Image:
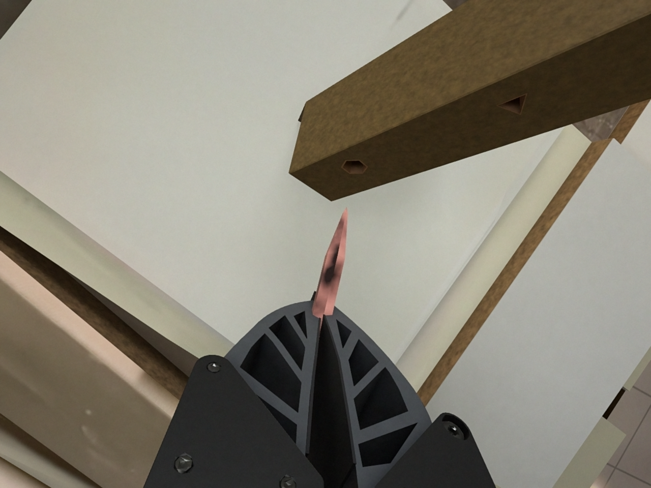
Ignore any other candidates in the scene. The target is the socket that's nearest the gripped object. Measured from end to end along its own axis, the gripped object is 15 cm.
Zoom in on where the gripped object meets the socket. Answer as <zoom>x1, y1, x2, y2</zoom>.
<zoom>300, 130, 450, 280</zoom>
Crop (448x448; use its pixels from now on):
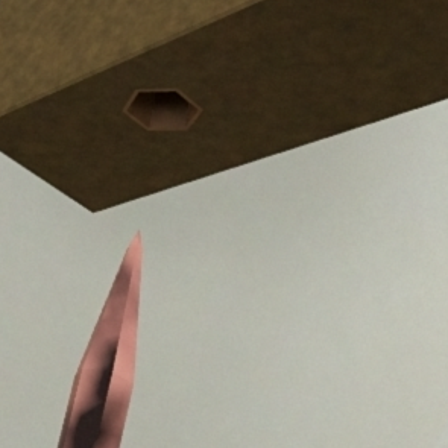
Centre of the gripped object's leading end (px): (139, 228)
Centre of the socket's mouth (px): (162, 110)
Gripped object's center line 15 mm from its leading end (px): (113, 341)
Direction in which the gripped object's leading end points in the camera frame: [0.23, -0.91, 0.35]
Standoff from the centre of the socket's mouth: 18.7 mm
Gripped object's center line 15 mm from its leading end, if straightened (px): (120, 341)

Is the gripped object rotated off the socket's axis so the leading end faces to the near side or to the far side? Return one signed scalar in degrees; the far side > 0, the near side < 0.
-1

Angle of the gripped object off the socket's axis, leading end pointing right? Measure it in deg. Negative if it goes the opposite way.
3

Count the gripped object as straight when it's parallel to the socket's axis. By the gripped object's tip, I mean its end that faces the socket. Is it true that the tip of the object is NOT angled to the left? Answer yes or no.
yes

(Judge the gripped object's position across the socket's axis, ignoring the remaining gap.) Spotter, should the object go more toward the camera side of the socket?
No
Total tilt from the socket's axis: 3°
